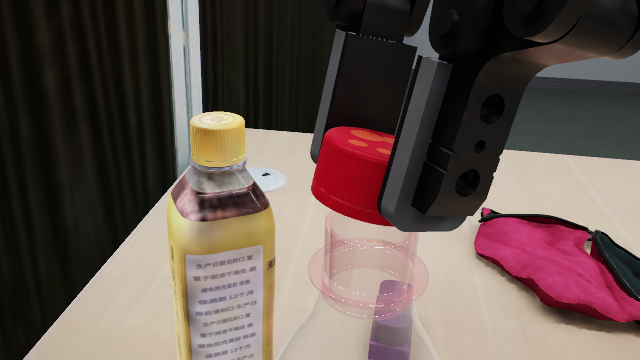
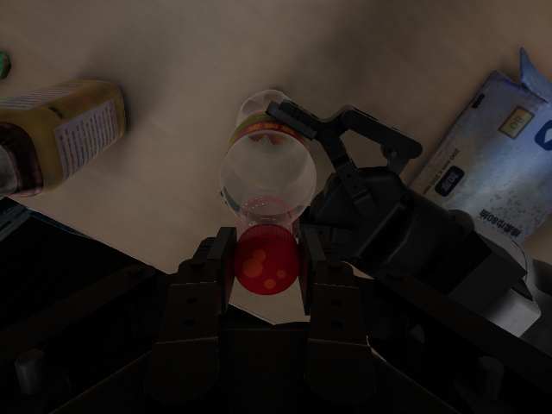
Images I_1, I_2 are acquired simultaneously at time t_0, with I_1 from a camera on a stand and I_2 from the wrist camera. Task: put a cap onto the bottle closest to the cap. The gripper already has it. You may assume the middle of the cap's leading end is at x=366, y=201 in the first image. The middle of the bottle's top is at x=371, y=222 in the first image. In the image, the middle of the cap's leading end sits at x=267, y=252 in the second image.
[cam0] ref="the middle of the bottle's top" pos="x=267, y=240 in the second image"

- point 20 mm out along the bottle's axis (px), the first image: x=378, y=151
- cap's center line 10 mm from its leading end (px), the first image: x=376, y=165
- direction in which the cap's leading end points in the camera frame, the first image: [-0.23, 0.92, 0.31]
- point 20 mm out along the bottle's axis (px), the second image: x=267, y=265
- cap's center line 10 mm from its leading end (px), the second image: x=267, y=261
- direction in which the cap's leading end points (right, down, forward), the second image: [-0.02, -0.28, 0.96]
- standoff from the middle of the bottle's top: 6.6 mm
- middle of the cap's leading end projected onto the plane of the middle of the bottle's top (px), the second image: x=267, y=244
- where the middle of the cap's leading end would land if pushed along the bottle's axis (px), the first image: x=364, y=223
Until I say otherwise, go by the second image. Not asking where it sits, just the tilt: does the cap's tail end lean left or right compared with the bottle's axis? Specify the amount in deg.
0 deg
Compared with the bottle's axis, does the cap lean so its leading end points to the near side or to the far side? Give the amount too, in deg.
12 deg to the far side
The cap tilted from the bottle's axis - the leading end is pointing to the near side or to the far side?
far side
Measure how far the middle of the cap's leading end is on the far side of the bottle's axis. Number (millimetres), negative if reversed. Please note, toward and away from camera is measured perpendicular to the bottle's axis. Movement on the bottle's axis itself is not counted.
2.3
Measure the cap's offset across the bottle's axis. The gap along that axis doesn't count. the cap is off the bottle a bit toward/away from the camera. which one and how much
away, 2.3 mm
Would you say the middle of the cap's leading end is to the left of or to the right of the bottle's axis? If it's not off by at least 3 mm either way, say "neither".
neither
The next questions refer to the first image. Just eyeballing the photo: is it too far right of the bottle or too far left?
It's too far left.
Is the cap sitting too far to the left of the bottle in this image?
Yes
